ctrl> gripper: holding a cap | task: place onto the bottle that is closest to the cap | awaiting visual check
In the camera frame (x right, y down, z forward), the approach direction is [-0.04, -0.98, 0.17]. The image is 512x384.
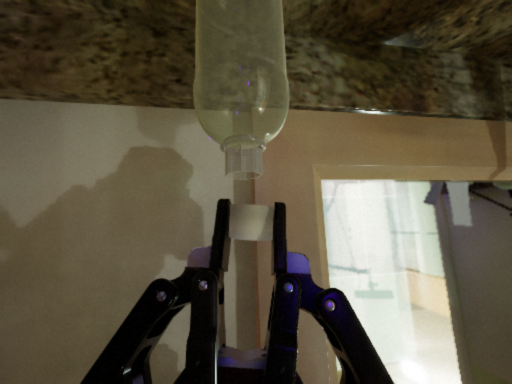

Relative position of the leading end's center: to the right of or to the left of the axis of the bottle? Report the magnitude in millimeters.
right, 5 mm

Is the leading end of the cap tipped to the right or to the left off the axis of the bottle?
right

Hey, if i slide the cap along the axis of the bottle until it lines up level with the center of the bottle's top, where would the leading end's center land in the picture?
[251, 176]

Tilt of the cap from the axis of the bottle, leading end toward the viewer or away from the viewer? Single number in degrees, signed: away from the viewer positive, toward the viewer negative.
-2

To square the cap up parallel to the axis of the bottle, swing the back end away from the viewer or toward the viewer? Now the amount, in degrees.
toward, 2 degrees

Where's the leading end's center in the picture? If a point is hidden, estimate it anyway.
[252, 206]

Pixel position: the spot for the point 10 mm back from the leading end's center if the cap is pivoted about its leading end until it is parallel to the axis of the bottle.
[253, 223]

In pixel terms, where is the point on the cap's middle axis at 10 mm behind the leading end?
[251, 223]

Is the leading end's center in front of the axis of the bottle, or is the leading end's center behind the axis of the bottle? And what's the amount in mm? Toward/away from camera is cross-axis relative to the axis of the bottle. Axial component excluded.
Unclear from this view: somewhere between 3 mm in front and 8 mm behind. I'd look again from closer, or from another side.

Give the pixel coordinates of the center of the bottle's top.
[244, 175]

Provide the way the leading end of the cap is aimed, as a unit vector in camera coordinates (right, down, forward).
[0.06, -0.99, 0.14]

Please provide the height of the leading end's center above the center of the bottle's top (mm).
18 mm

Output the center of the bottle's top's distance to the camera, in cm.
13.6 cm
